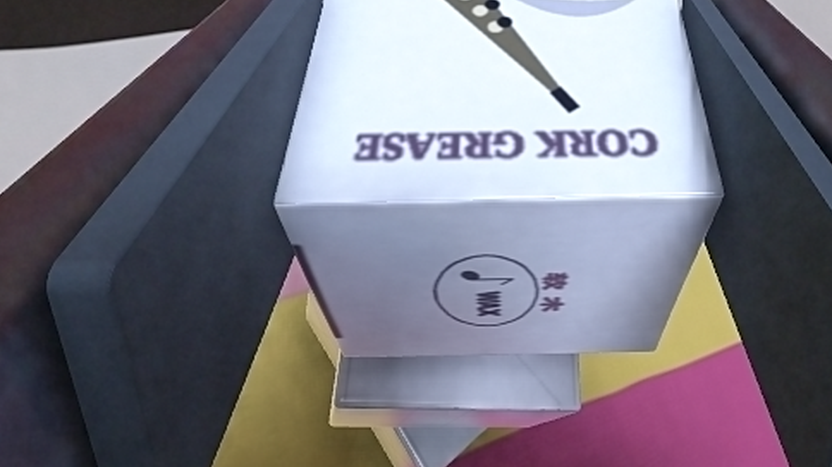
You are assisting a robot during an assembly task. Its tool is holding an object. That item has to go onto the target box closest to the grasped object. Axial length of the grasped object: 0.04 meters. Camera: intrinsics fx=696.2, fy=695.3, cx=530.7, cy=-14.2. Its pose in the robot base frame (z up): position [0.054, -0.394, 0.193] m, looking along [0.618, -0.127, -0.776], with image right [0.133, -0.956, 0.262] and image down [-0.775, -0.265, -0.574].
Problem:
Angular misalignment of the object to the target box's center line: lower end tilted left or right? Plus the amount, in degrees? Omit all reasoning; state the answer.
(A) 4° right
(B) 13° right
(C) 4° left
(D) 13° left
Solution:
B
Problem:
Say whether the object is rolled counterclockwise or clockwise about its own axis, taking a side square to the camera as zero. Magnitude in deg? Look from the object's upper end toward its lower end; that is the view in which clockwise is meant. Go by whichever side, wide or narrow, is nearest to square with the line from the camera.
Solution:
0°
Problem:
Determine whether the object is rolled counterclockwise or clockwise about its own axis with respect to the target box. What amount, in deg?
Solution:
0°
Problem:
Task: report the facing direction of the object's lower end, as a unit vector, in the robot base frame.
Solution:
[-0.13, -0.25, -0.96]
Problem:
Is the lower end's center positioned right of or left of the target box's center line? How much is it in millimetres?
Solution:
0.7 mm left
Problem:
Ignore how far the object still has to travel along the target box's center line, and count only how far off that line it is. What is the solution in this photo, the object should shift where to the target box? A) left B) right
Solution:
B
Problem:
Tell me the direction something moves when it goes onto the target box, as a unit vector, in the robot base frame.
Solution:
[0.00, 0.00, -1.00]
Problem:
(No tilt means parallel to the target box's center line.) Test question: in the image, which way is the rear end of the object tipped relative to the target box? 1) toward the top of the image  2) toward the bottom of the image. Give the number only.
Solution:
1
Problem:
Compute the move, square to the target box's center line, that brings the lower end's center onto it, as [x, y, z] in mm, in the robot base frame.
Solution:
[0.0, -0.7, 0.0]
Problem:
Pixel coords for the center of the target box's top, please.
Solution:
(468, 262)
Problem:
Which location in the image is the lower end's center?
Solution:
(501, 210)
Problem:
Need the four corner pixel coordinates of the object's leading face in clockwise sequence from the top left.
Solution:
(381, 100), (619, 99), (656, 353), (342, 359)
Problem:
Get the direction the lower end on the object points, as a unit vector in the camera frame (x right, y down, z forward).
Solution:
[-0.03, 0.72, 0.70]
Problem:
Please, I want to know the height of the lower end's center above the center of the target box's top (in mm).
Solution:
27.7
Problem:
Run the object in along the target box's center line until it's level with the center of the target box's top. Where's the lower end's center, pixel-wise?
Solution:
(465, 261)
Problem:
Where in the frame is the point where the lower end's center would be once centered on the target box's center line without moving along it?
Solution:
(505, 211)
